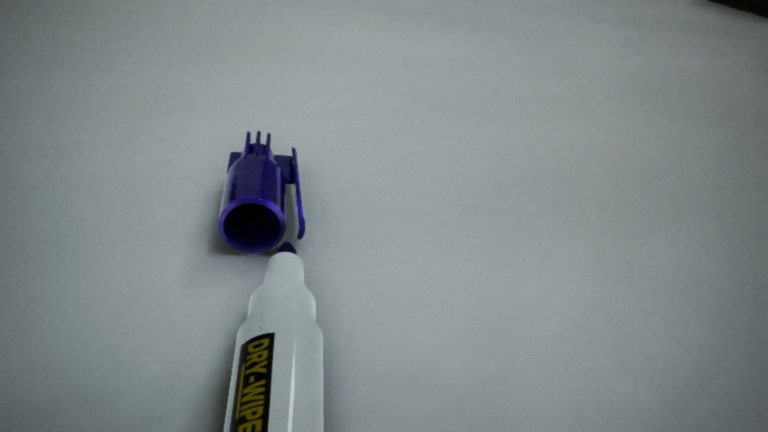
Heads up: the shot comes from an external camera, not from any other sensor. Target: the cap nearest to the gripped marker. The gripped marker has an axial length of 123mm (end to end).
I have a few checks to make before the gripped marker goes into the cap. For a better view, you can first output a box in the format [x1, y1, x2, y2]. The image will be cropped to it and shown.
[180, 120, 410, 350]
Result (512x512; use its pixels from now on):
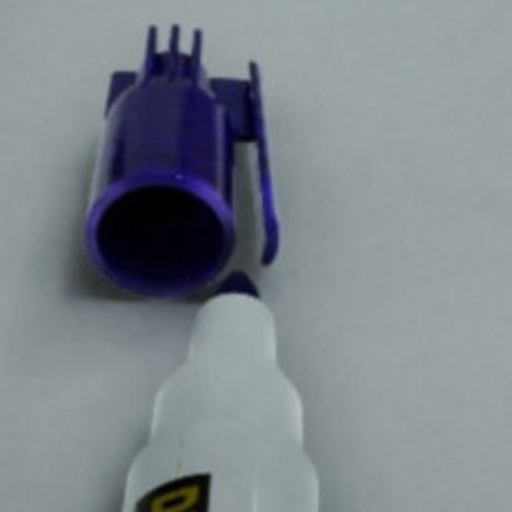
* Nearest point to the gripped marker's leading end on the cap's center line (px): (154, 307)
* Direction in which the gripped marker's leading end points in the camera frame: [-0.09, -0.56, 0.82]
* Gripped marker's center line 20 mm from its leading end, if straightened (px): (238, 407)
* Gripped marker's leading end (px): (238, 275)
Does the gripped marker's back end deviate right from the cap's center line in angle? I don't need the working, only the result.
No
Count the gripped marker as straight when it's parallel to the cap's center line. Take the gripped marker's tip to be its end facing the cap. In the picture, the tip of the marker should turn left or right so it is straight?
left
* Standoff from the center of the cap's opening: 13 mm
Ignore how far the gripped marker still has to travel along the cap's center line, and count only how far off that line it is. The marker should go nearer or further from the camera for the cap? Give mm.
Further, 4 mm.
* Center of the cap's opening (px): (160, 238)
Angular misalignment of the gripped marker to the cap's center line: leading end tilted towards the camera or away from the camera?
Towards
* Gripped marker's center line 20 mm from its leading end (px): (228, 416)
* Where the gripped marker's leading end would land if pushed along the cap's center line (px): (237, 208)
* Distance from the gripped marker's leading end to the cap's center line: 9 mm
